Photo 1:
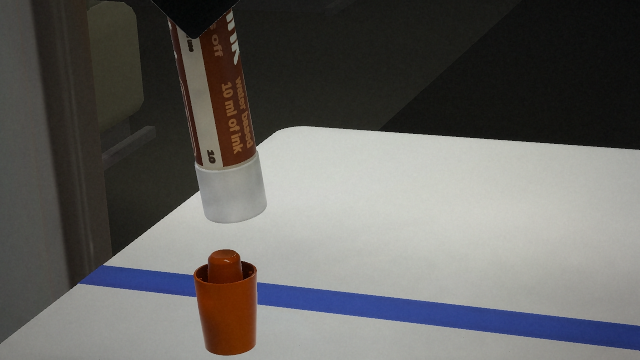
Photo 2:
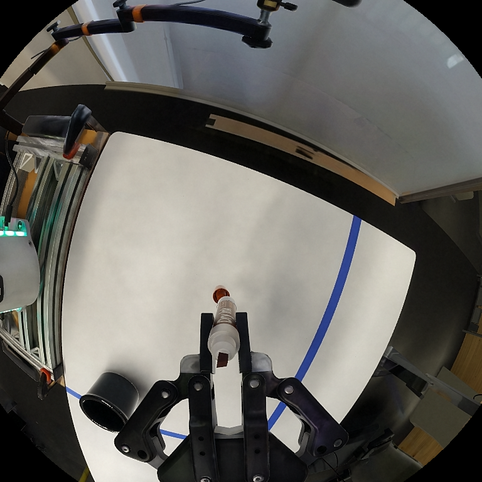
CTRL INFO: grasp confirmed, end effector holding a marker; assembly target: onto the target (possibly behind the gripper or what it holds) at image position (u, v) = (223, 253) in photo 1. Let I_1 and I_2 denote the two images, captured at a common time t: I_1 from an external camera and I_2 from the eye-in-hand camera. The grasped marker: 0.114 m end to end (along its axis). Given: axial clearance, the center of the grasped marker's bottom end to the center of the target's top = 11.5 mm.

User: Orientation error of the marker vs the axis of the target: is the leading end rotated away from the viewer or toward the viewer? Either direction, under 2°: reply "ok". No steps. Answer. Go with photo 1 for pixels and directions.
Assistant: away

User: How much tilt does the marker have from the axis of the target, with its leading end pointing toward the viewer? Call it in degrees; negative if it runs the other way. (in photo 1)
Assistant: -4

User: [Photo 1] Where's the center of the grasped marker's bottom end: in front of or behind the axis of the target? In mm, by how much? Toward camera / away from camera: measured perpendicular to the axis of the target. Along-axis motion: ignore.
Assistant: behind, 4 mm

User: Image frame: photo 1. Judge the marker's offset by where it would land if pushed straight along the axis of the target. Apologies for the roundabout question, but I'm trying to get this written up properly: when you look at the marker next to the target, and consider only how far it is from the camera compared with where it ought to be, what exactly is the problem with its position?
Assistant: It's too far from the camera

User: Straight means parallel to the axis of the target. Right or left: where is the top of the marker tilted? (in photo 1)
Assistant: left

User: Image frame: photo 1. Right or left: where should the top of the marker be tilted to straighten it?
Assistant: right
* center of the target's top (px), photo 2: [221, 298]
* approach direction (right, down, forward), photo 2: [-0.14, -0.01, 0.99]
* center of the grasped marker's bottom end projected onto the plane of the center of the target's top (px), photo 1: [238, 247]
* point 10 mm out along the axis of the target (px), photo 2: [222, 300]
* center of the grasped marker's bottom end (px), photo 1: [236, 209]
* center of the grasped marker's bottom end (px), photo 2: [226, 305]
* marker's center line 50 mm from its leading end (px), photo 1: [205, 42]
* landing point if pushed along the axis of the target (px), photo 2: [226, 301]
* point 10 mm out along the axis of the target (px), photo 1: [221, 220]
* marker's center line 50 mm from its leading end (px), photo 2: [225, 320]

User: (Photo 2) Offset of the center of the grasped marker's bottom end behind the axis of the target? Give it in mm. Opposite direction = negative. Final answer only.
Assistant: +5

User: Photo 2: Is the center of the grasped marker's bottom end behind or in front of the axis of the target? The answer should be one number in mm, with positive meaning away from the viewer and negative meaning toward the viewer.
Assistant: +5

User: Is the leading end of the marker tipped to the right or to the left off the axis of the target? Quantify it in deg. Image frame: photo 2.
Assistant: right, 4°

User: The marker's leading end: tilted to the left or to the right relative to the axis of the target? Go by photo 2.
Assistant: right
